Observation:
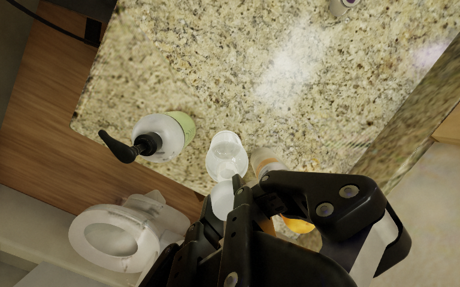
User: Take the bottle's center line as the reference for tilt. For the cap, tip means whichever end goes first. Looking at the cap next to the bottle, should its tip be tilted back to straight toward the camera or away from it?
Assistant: Its tip should be tilted back away from the camera.

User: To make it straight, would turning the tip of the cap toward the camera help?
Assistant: No

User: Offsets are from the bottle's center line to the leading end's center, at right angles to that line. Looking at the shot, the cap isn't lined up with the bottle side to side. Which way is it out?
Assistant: Left

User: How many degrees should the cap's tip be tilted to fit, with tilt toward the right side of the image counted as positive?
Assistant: 8°

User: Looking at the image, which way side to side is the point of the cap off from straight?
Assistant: Left
